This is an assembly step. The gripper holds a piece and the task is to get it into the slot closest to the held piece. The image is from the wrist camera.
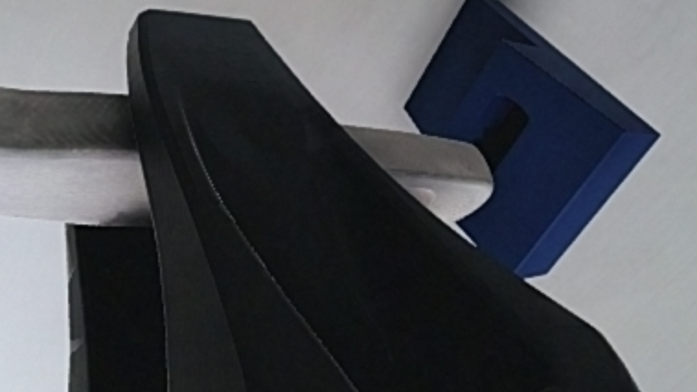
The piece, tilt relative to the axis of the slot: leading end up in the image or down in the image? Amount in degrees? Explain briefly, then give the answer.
Leading end at (467, 192)
50 mm back along its center line: (278, 174)
If it were straight, that would be at (287, 199)
The difference has a component of 23.8 px up in the image
At about 5.86 px/mm, that's 23.8 / 5.86 = 4.1 mm
Its tail end leans asin(4.1 / 50) = 5° that way, so its leading end points down in the image
Final answer: down, 5°
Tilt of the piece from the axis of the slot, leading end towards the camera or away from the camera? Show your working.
If it were straight, the piece would be seen about 36° from end-on
It's seen about 39° from end-on
Its tail end leans 39 - 36 = 3° away from the camera, so its leading end points towards the camera
Final answer: towards
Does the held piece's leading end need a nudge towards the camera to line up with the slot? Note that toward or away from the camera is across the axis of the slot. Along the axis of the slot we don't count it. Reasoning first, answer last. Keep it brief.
Leading end at (467, 192), slot at (485, 145)
Gap along the axis ≈ 12.7 mm
Pushed straight in, it lands at (501, 191)
Its miss has a component of 14.9 px towards the camera
Scale that way ≈ 3.7 px/mm
Offset = 14.9 / 3.7 = 4.0 mm
Final answer: no
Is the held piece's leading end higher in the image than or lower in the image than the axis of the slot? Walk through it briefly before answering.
Leading end at (467, 192), slot at (485, 145)
Gap along the axis ≈ 12.7 mm
Pushed straight in, it lands at (501, 191)
Its miss has a component of 45.2 px down in the image
Scale that way ≈ 4.28 px/mm
Offset = 45.2 / 4.28 = 10.6 mm
Final answer: lower
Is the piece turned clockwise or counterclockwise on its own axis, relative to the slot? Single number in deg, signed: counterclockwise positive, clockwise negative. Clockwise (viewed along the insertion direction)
-20
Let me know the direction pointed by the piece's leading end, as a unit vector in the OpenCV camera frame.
[0.81, 0.11, 0.58]
